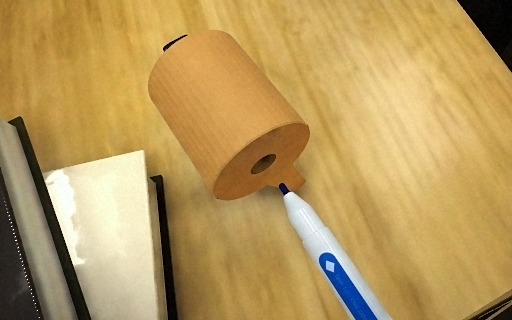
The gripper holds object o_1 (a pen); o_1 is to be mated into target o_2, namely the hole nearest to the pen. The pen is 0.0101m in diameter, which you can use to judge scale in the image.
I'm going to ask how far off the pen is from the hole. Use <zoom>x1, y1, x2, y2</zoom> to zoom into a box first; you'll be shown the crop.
<zoom>220, 100, 390, 270</zoom>
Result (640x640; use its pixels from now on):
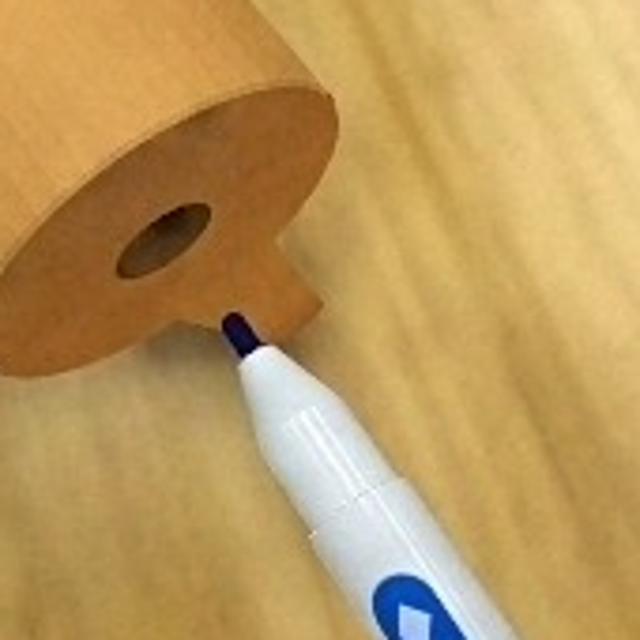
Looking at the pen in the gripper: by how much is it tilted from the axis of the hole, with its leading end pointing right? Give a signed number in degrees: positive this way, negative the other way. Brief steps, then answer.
Leading end at [227, 316]
30 mm back along its center line: [410, 588]
If it were straight, that would be at [425, 580]
The difference has a component of 16.3 px left
At about 11.62 px/mm, that's 16.3 / 11.62 = 1.4 mm
Its back end leans asin(1.4 / 30) = 3° that way, so its leading end points right
Answer: 3
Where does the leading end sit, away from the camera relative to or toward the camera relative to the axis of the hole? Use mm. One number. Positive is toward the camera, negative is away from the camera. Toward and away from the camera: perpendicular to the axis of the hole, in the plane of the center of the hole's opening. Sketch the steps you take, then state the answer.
Leading end at [227, 316], hole at [163, 241]
Gap along the axis ≈ 11.7 mm
Pushed straight in, it lands at [159, 225]
Its miss has a component of 15.8 px toward the camera
Scale that way ≈ 3.83 px/mm
Offset = 15.8 / 3.83 = 4.1 mm
Answer: 4.1
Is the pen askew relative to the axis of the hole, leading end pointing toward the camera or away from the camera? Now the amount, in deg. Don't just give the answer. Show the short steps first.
If it were straight, the pen would be seen about 72° from end-on
It's seen about 69° from end-on
Its back end leans 72 - 69 = 3° toward the camera, so its leading end points away from the camera
Answer: away, 3°
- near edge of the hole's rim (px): [150, 224]
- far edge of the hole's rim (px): [176, 258]
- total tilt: 4°
